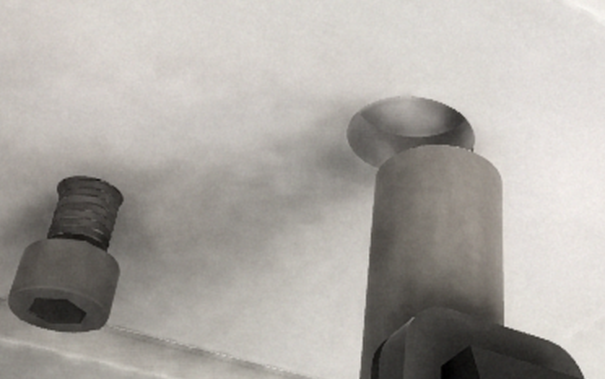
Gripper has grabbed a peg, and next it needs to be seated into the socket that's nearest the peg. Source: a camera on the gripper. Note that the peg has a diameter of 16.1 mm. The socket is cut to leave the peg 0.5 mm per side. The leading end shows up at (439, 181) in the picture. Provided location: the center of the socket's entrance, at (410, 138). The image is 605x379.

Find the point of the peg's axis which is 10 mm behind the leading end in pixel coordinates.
(436, 247)

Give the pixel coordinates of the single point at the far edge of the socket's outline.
(409, 176)

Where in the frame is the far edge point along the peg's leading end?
(436, 217)

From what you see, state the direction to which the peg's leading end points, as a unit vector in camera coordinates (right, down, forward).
[-0.02, -0.81, 0.58]

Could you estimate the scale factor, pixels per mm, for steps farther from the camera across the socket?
4.5

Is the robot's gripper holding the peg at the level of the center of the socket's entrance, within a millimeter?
no

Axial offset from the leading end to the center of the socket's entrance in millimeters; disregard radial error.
10.6 mm

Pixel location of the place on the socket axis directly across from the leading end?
(407, 202)

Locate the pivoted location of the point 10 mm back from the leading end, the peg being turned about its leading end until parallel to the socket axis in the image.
(436, 248)

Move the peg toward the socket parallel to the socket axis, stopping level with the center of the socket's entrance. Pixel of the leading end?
(441, 117)

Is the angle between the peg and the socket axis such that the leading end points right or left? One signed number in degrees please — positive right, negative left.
0

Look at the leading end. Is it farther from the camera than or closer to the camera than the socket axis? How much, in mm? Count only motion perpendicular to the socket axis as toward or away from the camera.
5.1 mm closer

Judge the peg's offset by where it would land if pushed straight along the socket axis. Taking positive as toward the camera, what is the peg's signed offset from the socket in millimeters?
+5.1 mm

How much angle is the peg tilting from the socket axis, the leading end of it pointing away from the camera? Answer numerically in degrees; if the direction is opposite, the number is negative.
0
